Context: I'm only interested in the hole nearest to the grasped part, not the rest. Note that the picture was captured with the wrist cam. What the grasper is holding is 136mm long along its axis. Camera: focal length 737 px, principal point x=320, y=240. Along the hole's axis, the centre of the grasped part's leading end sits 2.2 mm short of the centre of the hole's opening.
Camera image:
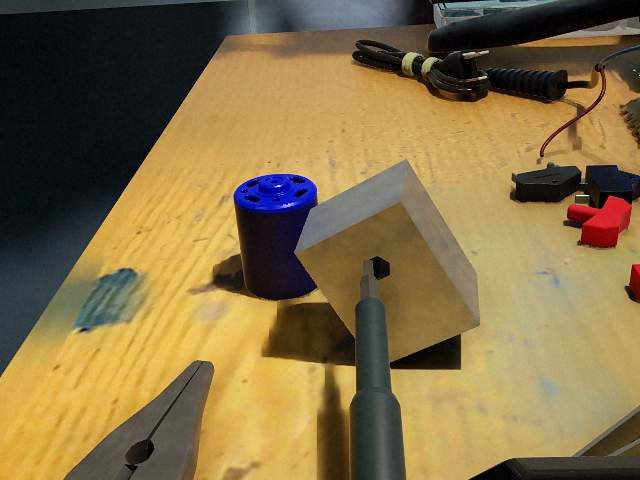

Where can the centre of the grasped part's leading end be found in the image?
x=367, y=260
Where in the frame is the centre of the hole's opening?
x=377, y=268
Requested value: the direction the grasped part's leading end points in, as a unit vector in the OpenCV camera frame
[0.02, -0.60, 0.80]
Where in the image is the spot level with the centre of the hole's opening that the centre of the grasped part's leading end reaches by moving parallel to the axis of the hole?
x=368, y=256
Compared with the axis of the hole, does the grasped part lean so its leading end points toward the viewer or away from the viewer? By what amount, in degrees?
toward, 7.5°
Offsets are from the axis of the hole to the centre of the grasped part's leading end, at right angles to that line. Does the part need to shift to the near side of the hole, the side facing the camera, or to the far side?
far
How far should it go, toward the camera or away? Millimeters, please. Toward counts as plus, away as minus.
-3.0 mm
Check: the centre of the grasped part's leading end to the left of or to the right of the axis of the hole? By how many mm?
left, 2.8 mm
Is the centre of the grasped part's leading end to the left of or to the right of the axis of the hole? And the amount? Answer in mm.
left, 2.8 mm
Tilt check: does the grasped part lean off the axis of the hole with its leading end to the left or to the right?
left
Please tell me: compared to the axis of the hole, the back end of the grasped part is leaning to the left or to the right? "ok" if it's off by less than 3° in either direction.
right
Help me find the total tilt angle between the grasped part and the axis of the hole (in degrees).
11.1°
